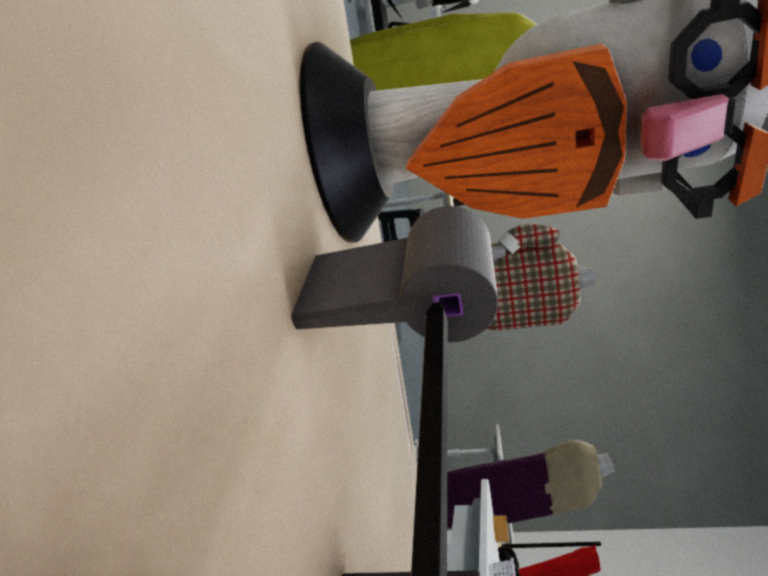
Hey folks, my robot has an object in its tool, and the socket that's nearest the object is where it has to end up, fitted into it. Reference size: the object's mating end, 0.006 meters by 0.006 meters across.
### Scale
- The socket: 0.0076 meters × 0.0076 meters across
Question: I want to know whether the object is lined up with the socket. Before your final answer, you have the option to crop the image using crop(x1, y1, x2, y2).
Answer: crop(390, 250, 500, 360)
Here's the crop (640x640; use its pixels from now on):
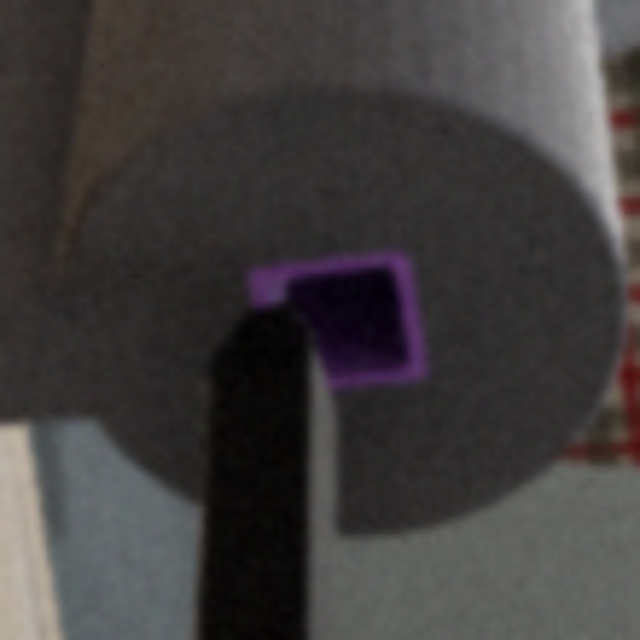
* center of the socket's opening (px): (338, 324)
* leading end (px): (275, 322)
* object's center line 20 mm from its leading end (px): (268, 553)
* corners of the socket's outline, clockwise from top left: (264, 280), (393, 265), (411, 367), (285, 381)
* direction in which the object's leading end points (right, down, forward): [0.10, -0.59, 0.80]
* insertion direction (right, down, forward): [0.10, -0.57, 0.82]
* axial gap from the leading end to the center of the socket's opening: 2.1 mm
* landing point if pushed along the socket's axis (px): (276, 300)
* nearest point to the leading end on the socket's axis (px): (338, 346)
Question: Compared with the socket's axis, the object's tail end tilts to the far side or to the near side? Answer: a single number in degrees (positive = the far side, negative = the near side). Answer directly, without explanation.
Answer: 1
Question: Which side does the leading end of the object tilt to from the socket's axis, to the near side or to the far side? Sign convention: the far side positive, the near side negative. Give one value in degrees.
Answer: -1
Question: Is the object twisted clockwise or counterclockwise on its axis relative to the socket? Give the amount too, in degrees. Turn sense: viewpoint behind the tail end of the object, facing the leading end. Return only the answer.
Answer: counterclockwise, 6°
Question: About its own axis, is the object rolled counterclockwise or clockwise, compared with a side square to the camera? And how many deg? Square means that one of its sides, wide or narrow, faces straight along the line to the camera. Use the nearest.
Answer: counterclockwise, 16°
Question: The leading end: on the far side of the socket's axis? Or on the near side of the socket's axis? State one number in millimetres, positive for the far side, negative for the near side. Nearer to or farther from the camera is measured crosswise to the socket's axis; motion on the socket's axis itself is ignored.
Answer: -1.6
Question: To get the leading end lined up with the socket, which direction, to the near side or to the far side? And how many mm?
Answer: far side, 1.6 mm
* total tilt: 1°
